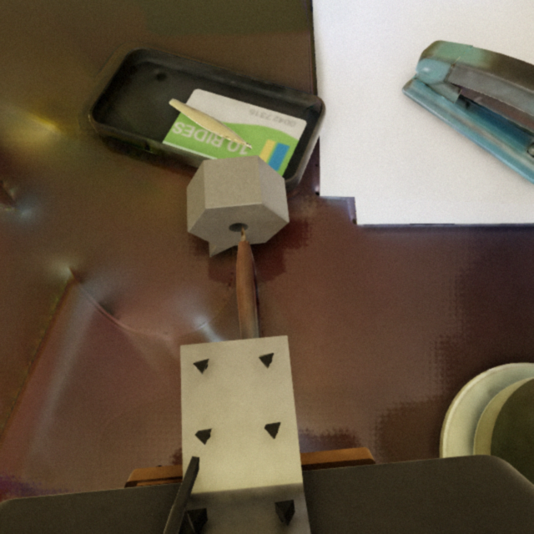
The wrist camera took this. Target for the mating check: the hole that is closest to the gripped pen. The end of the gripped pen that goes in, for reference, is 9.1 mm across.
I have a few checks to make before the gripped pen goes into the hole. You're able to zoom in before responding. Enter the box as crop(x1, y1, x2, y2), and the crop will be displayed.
crop(200, 190, 300, 290)
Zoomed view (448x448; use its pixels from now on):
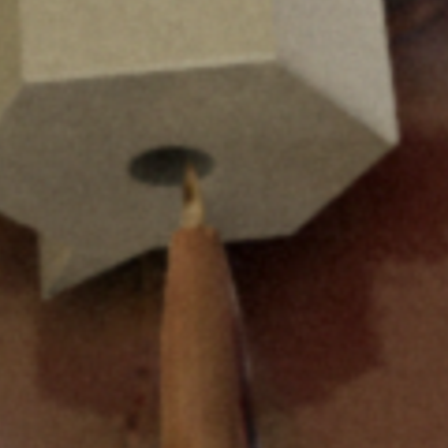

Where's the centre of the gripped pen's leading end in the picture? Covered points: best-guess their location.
(189,163)

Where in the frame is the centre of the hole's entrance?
(171,166)

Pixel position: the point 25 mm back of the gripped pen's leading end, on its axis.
(207,378)

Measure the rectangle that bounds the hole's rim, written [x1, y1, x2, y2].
[127, 146, 215, 186]

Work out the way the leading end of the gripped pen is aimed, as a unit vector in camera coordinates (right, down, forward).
[-0.09, -0.96, 0.28]

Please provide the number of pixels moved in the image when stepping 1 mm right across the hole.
8.7

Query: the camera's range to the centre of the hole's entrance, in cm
21.3 cm

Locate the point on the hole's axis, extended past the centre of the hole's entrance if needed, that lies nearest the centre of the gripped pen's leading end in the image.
(172,189)

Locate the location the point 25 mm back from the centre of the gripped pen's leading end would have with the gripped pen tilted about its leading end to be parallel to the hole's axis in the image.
(205,373)

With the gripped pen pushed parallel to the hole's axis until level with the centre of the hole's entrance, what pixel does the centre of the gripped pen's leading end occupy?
(188,140)

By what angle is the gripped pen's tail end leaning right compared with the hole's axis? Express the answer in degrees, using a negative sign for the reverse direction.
0

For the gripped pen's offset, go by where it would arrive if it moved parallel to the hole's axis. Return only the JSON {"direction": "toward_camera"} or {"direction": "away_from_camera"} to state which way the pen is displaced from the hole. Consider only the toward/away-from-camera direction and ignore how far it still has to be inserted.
{"direction": "toward_camera"}

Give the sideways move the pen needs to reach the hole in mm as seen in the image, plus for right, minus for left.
-2.1 mm

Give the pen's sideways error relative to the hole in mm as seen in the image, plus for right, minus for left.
+2.1 mm

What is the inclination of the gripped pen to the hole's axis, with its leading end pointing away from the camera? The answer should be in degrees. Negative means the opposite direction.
-4

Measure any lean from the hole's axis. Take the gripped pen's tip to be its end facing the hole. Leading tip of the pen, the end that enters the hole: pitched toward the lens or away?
Toward the lens
